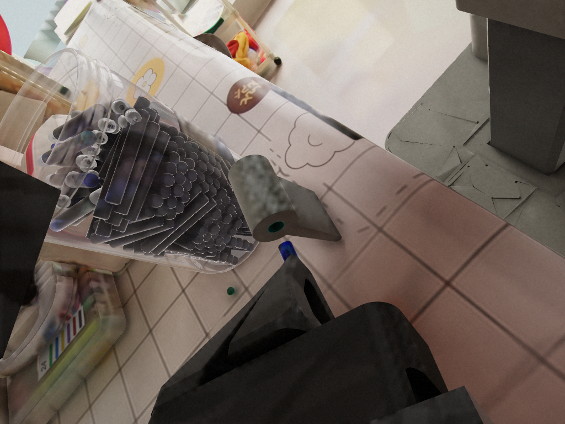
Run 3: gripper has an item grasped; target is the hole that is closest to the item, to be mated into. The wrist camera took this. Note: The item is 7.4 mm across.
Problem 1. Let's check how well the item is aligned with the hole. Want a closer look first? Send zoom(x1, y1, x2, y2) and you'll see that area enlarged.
zoom(230, 180, 330, 280)
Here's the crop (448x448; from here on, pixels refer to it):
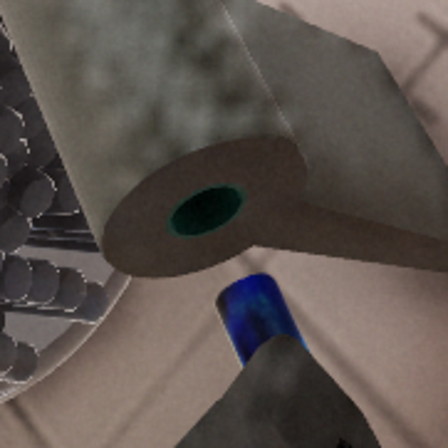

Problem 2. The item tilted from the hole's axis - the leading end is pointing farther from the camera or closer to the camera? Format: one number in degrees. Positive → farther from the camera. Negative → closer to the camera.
-9

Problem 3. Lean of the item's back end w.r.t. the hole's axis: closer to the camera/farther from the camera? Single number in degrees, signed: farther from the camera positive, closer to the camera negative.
9

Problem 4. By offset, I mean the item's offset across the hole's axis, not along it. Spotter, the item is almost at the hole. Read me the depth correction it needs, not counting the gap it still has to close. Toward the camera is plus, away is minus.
-2.0 mm
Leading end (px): (242, 287)
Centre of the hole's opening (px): (206, 211)
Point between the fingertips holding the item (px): (290, 405)
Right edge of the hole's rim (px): (241, 194)
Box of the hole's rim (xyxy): [170, 187, 241, 235]
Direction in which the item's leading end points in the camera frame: [-0.40, -0.82, 0.41]
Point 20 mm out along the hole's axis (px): (274, 352)
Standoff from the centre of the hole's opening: 12.1 mm
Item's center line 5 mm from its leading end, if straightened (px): (259, 323)
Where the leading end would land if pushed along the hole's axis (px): (202, 203)
